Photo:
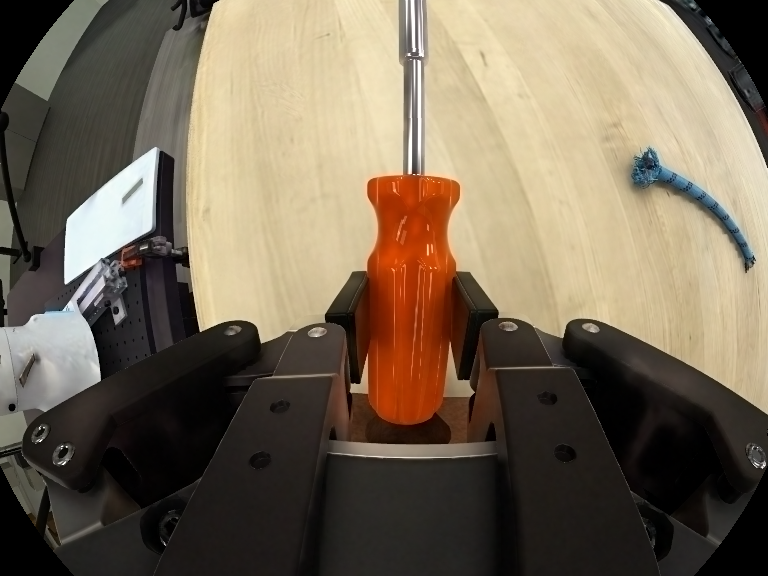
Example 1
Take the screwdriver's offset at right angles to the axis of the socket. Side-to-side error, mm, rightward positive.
-2.2 mm
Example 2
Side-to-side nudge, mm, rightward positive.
2.2 mm
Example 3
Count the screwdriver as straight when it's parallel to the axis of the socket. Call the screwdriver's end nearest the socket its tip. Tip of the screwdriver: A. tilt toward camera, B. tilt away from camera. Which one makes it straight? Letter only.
B
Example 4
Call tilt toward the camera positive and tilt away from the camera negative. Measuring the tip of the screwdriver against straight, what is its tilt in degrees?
+2°
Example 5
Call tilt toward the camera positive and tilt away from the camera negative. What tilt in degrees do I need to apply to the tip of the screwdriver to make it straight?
-2°
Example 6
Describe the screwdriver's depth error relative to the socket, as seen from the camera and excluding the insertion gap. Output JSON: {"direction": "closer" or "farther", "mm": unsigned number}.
{"direction": "farther", "mm": 6.4}
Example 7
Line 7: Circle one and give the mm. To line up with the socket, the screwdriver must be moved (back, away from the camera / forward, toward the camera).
Forward, toward the camera, 6.4 mm
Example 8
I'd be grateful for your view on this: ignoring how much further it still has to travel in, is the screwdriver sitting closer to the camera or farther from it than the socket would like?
farther
